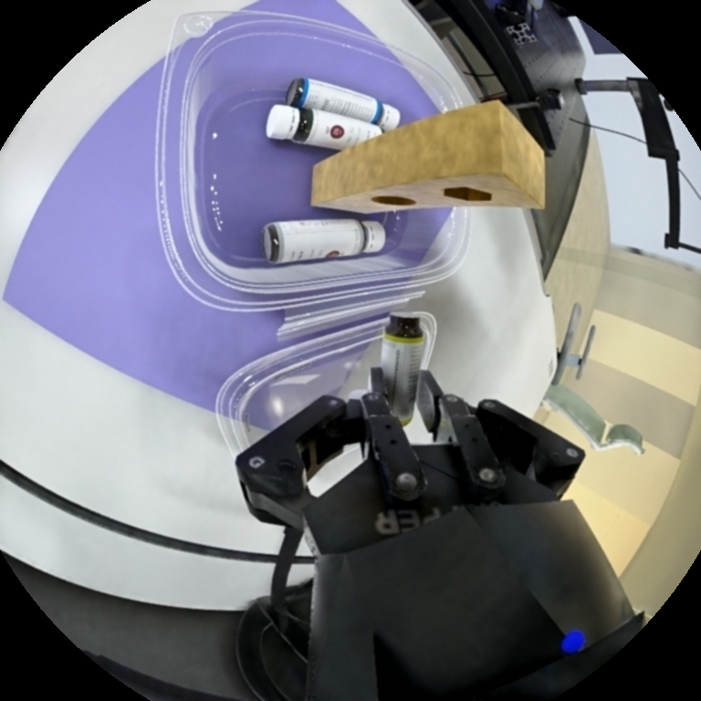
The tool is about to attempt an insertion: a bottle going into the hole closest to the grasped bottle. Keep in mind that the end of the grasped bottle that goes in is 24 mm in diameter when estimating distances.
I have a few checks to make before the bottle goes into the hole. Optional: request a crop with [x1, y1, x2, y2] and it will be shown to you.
[280, 140, 630, 490]
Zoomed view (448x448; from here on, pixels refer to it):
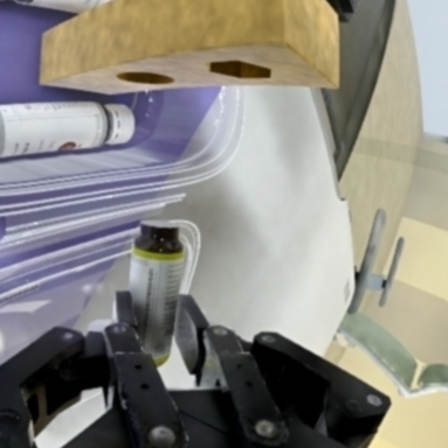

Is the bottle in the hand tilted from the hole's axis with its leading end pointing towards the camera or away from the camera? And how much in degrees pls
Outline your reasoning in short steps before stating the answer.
Leading end at (160, 223)
50 mm back along its center line: (150, 323)
If it were straight, that would be at (148, 322)
The difference has a component of 1.6 px towards the camera
At about 0.93 px/mm, that's 1.6 / 0.93 = 1.7 mm
Its back end leans asin(1.7 / 50) = 2° that way, so its leading end points away from the camera
Answer: away, 2°

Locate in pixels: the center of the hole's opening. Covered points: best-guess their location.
(145, 78)

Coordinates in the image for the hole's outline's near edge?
(144, 72)

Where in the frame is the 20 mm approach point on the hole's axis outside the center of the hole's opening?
(142, 123)

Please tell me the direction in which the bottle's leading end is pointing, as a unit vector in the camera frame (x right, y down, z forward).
[0.04, -0.95, -0.30]

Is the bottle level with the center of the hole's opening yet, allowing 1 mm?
no

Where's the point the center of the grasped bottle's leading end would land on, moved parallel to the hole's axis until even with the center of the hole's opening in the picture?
(171, 82)
